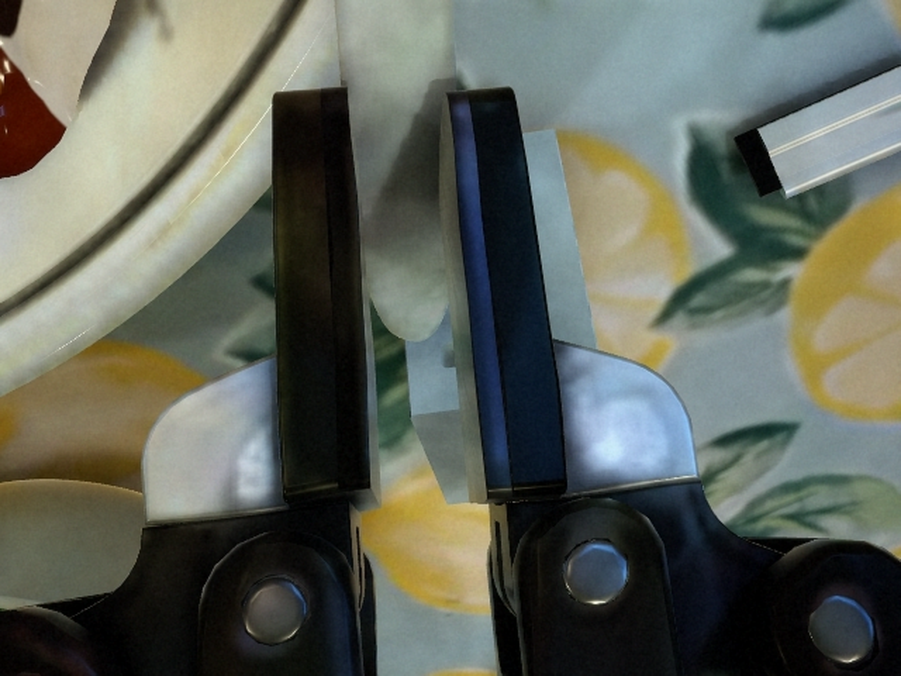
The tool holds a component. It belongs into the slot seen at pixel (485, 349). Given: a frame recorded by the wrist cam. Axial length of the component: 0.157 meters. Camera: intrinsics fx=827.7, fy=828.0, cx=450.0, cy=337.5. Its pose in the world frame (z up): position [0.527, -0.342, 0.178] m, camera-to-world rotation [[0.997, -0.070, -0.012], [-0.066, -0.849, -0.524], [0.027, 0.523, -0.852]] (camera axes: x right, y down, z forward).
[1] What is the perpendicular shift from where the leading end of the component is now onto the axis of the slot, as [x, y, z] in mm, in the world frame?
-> [9.9, 0.6, 0.2]
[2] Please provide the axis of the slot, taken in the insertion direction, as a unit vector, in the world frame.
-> [0.07, -0.85, -0.53]
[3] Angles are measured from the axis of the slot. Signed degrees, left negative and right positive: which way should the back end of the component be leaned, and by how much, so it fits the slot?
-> -5°
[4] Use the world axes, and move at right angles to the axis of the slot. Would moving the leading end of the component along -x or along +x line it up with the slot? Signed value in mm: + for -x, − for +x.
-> -9.9
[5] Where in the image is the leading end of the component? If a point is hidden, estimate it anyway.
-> (418, 338)
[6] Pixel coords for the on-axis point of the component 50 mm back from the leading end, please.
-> (395, 114)
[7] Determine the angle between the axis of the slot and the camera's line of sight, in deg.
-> 26 degrees
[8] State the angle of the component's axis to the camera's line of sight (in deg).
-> 27 degrees
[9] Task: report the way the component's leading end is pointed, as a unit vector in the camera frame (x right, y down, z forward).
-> [0.01, 0.45, 0.89]
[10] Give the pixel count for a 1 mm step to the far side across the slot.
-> 5.6
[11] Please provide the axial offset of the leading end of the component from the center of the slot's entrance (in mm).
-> 6.5 mm
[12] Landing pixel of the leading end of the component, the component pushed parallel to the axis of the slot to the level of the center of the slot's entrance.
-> (424, 355)
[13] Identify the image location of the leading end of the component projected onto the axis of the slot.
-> (482, 330)
